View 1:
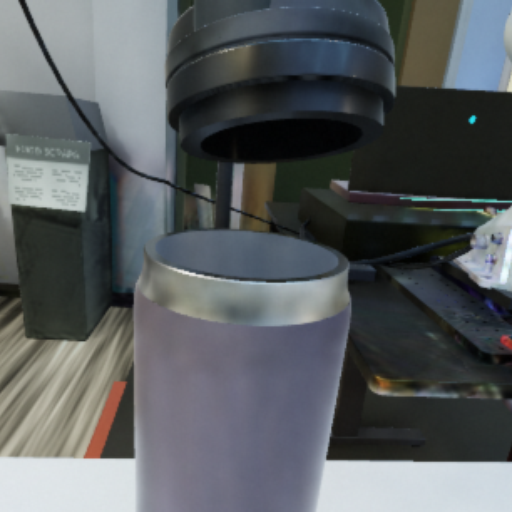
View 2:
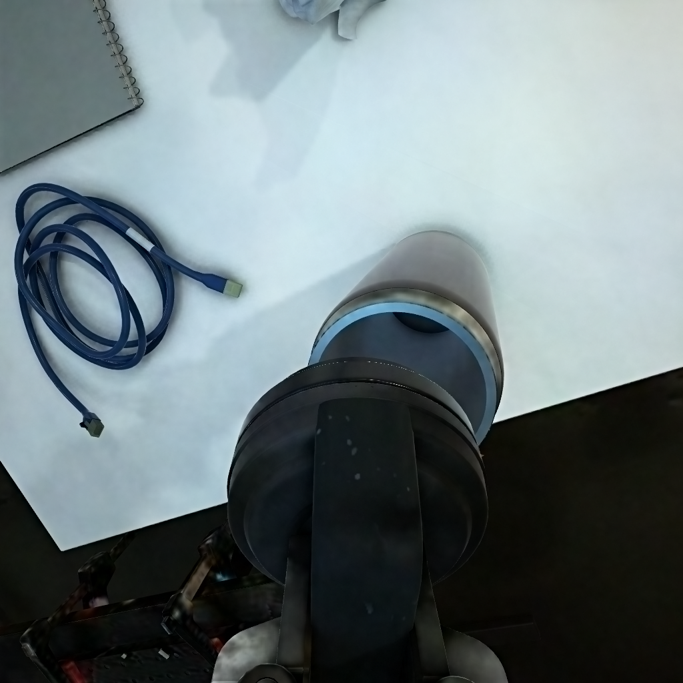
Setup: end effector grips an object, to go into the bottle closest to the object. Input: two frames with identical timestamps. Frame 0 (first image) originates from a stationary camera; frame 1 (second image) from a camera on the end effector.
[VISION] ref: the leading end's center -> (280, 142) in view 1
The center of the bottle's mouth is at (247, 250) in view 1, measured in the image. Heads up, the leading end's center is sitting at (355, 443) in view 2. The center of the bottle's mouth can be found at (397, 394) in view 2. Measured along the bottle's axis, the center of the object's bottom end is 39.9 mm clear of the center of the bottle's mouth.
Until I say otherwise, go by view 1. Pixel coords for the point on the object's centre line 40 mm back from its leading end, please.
(274, 22)
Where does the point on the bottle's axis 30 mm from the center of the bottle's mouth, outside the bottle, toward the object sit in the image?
(253, 169)
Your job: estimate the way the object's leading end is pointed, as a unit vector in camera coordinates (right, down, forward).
[0.05, 0.99, 0.10]
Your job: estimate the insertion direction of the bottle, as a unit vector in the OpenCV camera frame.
[-0.08, 0.93, 0.35]
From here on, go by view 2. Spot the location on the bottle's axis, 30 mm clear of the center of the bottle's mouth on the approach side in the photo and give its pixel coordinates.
(385, 430)
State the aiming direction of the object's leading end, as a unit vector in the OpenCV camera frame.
[0.01, -0.50, 0.86]
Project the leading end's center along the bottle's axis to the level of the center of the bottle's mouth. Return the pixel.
(376, 394)
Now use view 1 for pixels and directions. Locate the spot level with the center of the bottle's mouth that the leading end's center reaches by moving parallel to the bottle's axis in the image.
(269, 253)
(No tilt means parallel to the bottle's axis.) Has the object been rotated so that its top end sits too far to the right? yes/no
no
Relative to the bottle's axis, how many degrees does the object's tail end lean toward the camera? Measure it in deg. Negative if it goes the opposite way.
-14.7
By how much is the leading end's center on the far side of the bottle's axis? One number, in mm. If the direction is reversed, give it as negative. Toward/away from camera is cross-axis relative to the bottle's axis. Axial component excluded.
-1.9
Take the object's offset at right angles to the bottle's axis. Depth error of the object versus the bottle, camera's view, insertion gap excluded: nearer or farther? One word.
nearer
